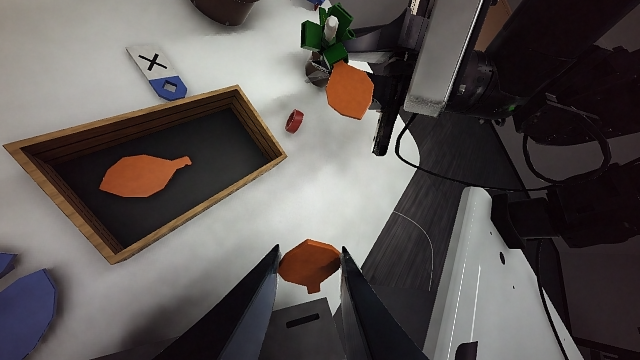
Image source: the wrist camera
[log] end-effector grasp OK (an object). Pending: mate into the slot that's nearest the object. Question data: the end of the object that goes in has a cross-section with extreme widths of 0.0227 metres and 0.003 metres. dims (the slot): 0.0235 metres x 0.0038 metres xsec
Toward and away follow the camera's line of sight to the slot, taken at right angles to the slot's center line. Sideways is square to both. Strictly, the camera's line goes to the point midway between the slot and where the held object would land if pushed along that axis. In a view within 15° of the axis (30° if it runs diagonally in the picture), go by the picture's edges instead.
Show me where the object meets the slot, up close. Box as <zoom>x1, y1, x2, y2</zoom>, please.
<zoom>260, 210, 410, 360</zoom>
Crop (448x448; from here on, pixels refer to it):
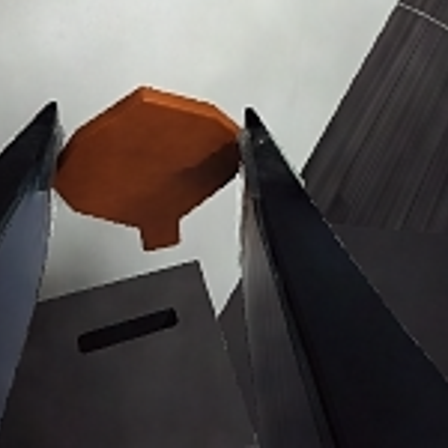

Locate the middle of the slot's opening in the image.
(129, 330)

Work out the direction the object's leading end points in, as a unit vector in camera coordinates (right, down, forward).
[0.03, 0.75, 0.66]

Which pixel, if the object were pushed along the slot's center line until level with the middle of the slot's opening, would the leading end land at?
(137, 301)

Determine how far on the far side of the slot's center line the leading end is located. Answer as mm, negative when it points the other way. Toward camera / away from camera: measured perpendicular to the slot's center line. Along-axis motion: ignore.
6.2

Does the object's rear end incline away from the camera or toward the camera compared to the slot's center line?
Toward

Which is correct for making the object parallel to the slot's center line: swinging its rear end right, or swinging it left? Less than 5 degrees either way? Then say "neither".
Right

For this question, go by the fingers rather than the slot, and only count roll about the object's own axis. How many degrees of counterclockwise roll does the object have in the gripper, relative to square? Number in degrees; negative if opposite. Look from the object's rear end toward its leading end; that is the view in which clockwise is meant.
12

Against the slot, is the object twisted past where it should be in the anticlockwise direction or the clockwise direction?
clockwise

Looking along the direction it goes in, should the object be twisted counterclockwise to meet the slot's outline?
Yes.
